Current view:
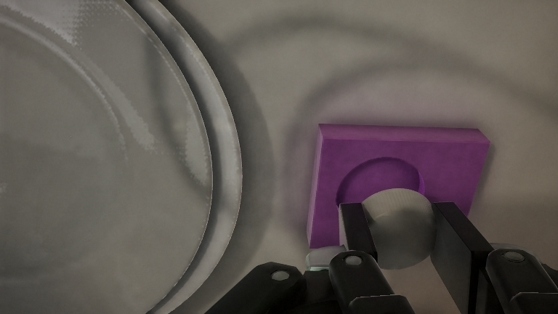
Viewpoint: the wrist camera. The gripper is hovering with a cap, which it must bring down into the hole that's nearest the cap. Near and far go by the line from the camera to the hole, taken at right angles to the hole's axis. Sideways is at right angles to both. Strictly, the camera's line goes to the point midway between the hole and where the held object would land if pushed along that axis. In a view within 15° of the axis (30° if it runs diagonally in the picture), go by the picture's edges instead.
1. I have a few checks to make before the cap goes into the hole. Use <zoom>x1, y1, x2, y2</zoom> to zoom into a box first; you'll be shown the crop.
<zoom>290, 90, 470, 270</zoom>
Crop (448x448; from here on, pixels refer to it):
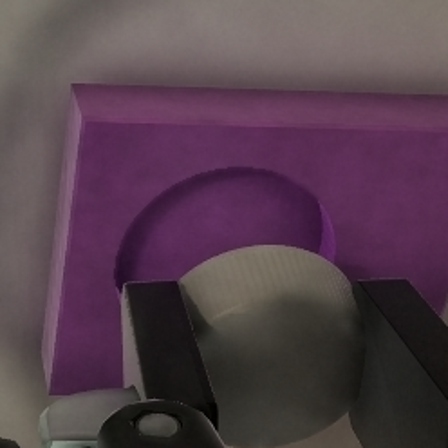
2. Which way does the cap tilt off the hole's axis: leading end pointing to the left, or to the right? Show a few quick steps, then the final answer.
Leading end at (253, 328)
10 mm back along its center line: (271, 377)
If it were straight, that would be at (273, 373)
The difference has a component of 3.7 px to the left
At about 7.7 px/mm, that's 3.7 / 7.7 = 0.5 mm
Its tail end leans asin(0.5 / 10) = 3° that way, so its leading end points to the right
Answer: Right
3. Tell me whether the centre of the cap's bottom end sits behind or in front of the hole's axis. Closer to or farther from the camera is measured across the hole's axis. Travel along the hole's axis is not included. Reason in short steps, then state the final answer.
Leading end at (253, 328), hole at (224, 265)
Gap along the axis ≈ 18.6 mm
Pushed straight in, it lands at (221, 255)
Its miss has a component of 10.6 px toward the viewer
Scale that way ≈ 5.38 px/mm
Offset = 10.6 / 5.38 = 2.0 mm
Answer: In front
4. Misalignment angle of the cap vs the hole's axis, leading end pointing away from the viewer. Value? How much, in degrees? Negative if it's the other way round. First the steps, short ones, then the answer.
If it were straight, the cap would be seen about 40° from end-on
It's seen about 42° from end-on
Its tail end leans 42 - 40 = 2° away from the viewer, so its leading end points toward the viewer
Answer: -2
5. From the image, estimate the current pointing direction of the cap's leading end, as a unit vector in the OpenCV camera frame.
[-0.04, -0.53, 0.84]
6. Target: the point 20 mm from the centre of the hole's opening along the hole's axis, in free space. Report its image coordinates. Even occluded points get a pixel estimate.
(260, 345)
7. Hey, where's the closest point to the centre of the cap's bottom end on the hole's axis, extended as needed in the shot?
(257, 338)
